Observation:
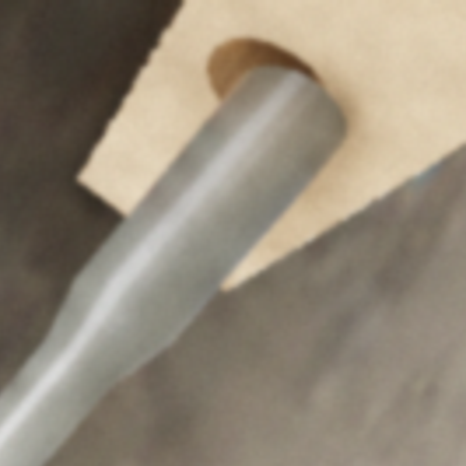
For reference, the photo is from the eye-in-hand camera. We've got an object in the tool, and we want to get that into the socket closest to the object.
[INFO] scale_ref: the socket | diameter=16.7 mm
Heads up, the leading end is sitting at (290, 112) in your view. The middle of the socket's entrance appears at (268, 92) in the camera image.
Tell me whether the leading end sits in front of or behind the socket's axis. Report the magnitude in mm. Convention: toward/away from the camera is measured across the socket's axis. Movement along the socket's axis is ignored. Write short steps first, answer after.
Leading end at (290, 112), socket at (268, 92)
Gap along the axis ≈ 1.6 mm
Pushed straight in, it lands at (300, 100)
Its miss has a component of 12.2 px toward the viewer
Scale that way ≈ 5.21 px/mm
Offset = 12.2 / 5.21 = 2.3 mm
Answer: 2.3 mm in front

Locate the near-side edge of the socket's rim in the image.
(296, 55)

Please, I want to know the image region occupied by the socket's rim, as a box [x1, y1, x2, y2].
[207, 38, 333, 141]
